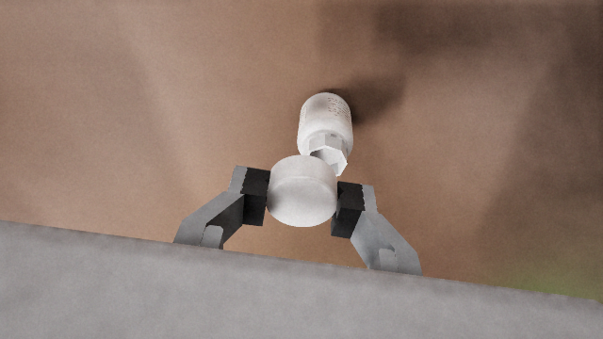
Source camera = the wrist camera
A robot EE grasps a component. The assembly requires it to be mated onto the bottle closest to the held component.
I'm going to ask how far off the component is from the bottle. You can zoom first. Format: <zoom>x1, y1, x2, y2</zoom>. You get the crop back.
<zoom>200, 40, 420, 260</zoom>
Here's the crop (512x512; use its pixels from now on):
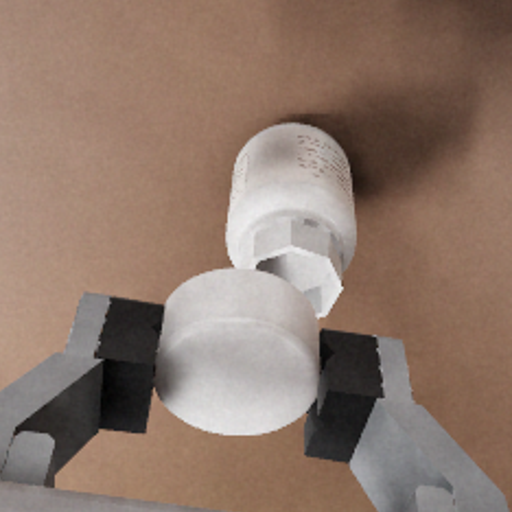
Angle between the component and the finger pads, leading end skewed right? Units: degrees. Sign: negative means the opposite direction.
0
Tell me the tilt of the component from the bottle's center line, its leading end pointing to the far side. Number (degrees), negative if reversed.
-2
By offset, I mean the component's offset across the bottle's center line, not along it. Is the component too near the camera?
Yes
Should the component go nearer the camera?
No
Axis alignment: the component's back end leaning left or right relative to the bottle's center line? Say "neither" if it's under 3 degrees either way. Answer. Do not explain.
neither
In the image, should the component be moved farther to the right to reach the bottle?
Yes
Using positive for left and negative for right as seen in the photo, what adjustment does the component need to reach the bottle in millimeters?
-10 mm
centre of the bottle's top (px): (290, 288)
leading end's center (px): (239, 328)
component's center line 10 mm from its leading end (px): (236, 367)
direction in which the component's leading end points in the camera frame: [0.05, -0.66, 0.75]
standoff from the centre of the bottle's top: 35 mm
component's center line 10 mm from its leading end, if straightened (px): (236, 365)
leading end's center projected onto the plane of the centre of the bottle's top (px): (248, 223)
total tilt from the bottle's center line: 2 degrees
